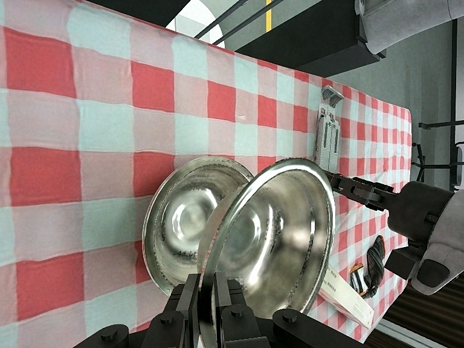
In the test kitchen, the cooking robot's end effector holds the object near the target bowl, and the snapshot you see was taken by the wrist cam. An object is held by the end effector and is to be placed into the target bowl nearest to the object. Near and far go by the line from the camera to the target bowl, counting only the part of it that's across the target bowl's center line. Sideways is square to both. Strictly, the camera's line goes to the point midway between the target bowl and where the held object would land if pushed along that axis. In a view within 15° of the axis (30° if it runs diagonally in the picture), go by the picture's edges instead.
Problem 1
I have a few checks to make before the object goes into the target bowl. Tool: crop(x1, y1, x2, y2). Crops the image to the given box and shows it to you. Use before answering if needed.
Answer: crop(50, 68, 330, 348)
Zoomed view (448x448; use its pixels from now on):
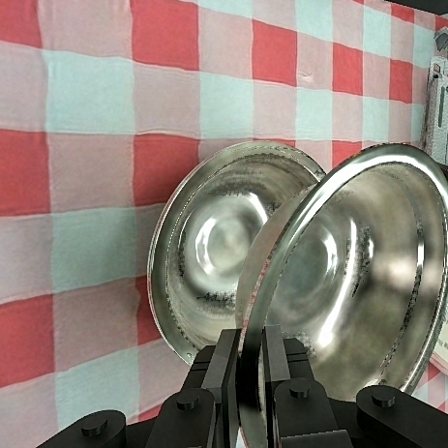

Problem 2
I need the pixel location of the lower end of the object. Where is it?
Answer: [303, 271]

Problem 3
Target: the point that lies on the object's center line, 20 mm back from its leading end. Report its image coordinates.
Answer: [334, 287]

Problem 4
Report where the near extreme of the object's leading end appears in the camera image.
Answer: [250, 254]

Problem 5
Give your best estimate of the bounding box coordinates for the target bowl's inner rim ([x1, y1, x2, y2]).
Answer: [165, 154, 337, 365]

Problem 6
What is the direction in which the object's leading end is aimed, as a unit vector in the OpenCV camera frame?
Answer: [-0.66, -0.15, 0.73]

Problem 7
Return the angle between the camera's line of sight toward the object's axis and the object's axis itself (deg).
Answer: 50

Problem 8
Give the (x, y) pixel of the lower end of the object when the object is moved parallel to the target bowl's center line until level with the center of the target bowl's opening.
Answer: [257, 255]

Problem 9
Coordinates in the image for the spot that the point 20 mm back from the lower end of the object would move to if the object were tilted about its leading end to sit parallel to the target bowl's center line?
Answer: [333, 281]

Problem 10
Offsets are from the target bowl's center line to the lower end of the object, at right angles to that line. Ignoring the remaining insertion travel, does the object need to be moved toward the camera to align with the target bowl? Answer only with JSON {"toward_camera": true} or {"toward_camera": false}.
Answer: {"toward_camera": false}

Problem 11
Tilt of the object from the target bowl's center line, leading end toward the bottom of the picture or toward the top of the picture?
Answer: up

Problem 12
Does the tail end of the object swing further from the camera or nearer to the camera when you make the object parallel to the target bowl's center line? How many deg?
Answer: 5° nearer
